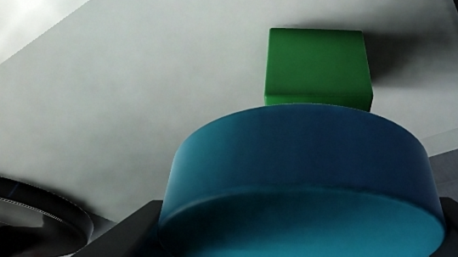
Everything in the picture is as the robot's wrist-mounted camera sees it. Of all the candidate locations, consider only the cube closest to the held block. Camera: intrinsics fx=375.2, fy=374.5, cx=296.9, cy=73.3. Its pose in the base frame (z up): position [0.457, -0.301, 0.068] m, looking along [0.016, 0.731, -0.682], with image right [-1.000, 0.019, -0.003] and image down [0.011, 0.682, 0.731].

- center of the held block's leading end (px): (300, 176)
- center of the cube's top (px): (317, 128)
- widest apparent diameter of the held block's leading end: 253 px
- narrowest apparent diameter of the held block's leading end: 120 px
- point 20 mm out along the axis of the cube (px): (319, 200)
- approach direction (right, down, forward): [0.00, -0.73, 0.68]
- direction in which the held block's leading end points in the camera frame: [0.00, -0.75, 0.67]
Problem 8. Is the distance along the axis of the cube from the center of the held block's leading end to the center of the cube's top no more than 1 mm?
no
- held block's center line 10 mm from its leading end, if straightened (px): (301, 224)
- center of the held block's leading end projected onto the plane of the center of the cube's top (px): (300, 101)
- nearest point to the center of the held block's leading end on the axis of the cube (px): (319, 199)
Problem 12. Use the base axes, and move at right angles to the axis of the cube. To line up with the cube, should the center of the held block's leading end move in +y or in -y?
+y
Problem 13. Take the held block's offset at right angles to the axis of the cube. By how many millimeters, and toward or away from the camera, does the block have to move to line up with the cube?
11.4 mm away from the camera.
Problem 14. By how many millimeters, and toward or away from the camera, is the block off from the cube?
11.4 mm toward the camera.
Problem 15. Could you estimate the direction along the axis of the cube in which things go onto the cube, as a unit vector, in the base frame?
[0.00, 0.00, -1.00]
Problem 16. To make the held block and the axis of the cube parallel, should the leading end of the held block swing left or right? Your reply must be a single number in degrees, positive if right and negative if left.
0.2
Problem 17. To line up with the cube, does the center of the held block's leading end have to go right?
yes
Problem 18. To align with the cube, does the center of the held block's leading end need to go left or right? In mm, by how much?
right, 4.0 mm
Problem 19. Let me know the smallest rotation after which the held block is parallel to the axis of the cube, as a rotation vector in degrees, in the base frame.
[1, 0, 0]
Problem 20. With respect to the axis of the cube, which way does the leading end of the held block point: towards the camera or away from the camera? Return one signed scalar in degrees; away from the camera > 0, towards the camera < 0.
-1.3
